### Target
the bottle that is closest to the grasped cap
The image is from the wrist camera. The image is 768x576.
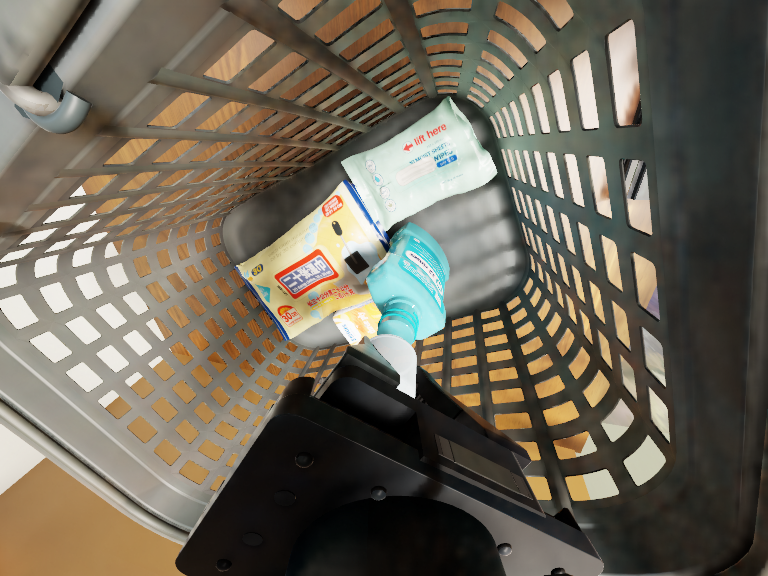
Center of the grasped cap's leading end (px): [388, 353]
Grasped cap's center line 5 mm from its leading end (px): [387, 359]
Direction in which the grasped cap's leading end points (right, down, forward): [0.10, -0.49, 0.86]
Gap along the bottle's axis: 24 mm
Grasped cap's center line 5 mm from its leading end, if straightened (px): [386, 359]
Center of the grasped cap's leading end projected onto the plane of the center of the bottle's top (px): [395, 330]

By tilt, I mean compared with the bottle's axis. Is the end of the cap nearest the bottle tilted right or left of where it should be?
left

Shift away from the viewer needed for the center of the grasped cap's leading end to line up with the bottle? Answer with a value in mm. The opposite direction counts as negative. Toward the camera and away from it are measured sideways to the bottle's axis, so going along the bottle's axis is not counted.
+6

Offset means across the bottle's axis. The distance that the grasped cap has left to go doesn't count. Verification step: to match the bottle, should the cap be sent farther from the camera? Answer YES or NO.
YES
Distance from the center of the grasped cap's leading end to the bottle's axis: 6 mm
